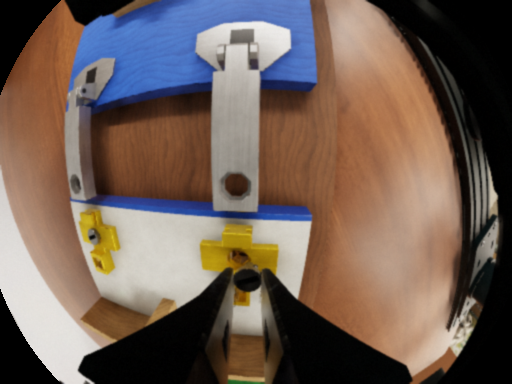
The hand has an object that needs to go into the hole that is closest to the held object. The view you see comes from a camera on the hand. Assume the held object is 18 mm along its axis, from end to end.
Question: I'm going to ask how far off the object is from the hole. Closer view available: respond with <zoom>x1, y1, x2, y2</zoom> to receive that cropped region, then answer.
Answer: <zoom>200, 210, 300, 310</zoom>
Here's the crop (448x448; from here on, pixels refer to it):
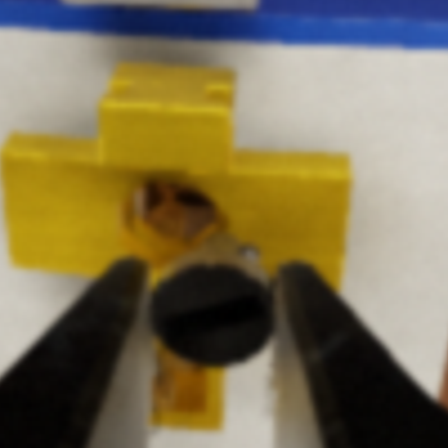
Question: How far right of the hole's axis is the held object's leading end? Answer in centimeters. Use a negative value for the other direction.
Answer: 0.7
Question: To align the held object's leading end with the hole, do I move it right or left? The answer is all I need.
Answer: left
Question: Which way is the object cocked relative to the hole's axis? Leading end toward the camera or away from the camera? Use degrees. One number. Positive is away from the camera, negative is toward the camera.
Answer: 9
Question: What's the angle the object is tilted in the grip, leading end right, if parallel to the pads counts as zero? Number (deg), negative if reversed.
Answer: 3
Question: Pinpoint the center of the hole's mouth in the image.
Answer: [170, 228]
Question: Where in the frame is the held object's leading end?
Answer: [222, 247]
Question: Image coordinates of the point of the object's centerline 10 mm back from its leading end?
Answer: [217, 283]
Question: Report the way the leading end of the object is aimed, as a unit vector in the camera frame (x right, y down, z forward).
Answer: [0.03, -0.08, 1.00]
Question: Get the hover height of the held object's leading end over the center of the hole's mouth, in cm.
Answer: 0.3 cm
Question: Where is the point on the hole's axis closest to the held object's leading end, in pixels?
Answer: [167, 243]
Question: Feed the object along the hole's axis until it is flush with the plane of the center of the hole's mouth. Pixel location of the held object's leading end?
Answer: [224, 233]
